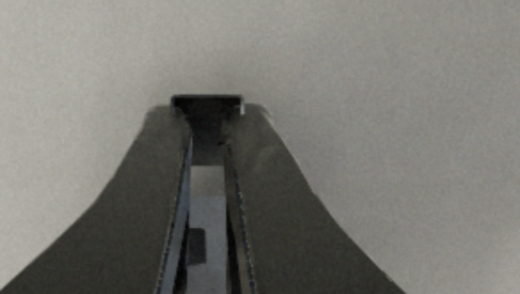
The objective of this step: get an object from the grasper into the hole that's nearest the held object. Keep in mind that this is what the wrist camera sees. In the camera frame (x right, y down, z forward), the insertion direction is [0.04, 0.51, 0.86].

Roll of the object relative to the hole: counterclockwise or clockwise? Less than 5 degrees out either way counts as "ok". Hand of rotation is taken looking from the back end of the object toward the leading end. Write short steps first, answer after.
Across its leading end, its midline runs from [177, 178] to [242, 178]
Matched to the hole, that would run from [177, 179] to [242, 177]
So it's rolled about 2° clockwise
Answer: ok
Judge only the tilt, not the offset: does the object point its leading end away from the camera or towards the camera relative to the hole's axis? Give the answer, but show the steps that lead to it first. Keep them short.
If it were straight, the object would be seen about 32° from end-on
It's seen about 24° from end-on
Its back end leans 32 - 24 = 8° towards the camera, so its leading end points away from the camera
Answer: Away
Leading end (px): [209, 178]
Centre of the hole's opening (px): [170, 246]
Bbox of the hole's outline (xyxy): [135, 227, 206, 266]
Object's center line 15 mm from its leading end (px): [208, 132]
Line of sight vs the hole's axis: 29 degrees
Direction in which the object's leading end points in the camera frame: [0.02, 0.38, 0.92]
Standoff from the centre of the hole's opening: 19.6 mm
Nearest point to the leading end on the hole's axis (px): [162, 182]
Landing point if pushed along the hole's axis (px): [213, 242]
